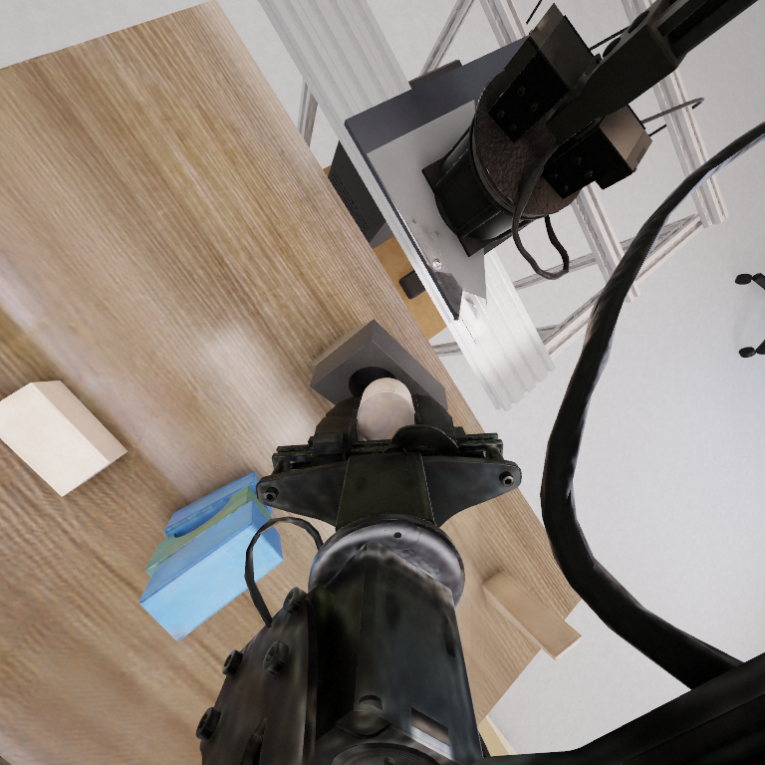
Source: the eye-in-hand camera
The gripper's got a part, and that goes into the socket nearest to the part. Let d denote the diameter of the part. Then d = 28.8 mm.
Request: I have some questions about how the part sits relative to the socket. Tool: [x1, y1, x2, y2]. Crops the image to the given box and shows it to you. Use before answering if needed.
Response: [280, 300, 430, 450]
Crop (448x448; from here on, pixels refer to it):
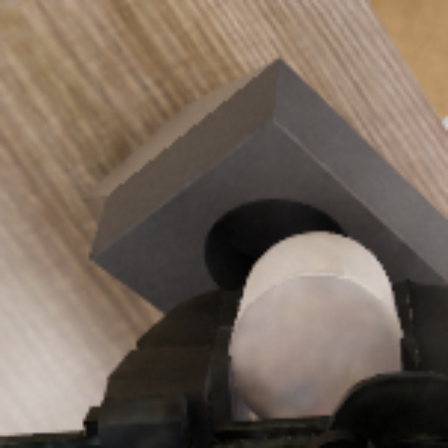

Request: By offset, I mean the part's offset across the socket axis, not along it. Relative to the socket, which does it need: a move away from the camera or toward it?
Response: toward

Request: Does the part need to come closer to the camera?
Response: Yes.

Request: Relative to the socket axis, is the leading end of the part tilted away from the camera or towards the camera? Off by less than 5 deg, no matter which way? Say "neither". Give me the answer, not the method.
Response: away

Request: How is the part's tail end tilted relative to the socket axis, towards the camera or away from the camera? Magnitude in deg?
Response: towards, 27 deg

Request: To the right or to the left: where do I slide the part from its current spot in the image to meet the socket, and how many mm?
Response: To the left, 8.4 mm

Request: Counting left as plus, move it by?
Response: 8.4 mm
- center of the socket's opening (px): [278, 257]
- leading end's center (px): [318, 304]
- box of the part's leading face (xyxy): [244, 231, 392, 374]
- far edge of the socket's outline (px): [276, 310]
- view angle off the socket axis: 42 deg
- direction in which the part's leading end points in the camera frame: [0.02, -0.23, 0.97]
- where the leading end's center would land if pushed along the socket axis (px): [319, 264]
